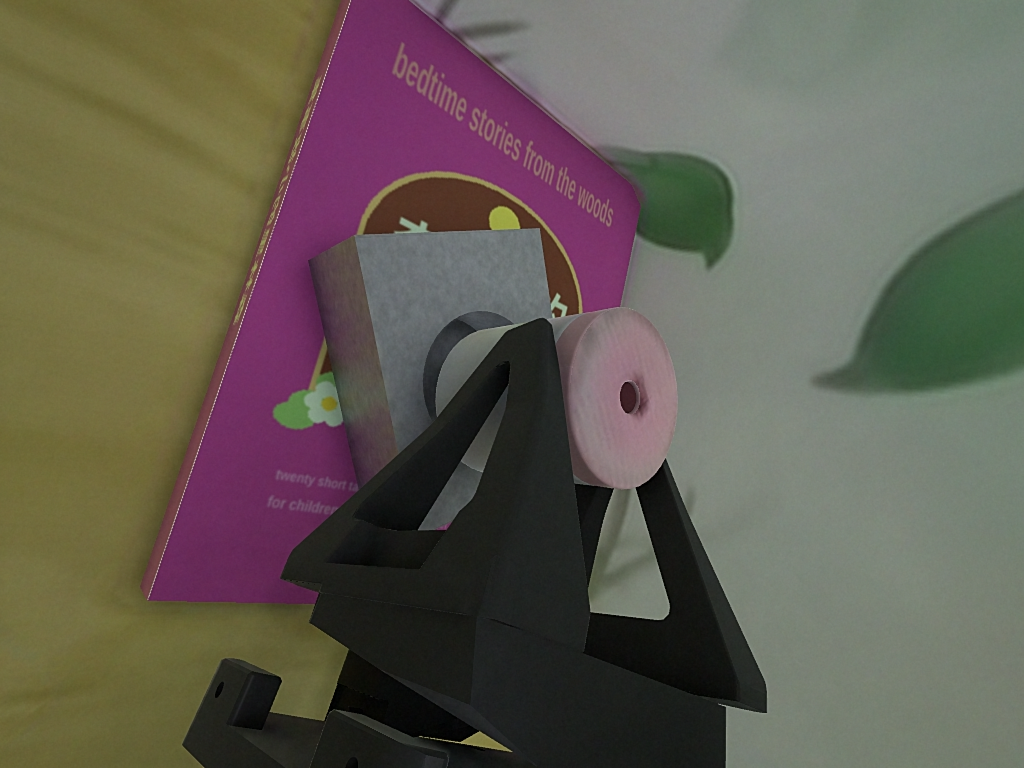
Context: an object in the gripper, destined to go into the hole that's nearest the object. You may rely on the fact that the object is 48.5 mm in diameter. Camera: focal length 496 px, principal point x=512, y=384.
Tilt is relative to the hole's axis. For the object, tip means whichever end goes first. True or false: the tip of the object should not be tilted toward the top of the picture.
False
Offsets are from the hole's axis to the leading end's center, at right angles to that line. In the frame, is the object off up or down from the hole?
down
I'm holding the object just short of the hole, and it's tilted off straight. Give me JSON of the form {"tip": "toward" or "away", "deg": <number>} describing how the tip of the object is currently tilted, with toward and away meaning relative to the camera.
{"tip": "toward", "deg": 2}
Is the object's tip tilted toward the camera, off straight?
Yes.
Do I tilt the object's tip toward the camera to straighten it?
No.
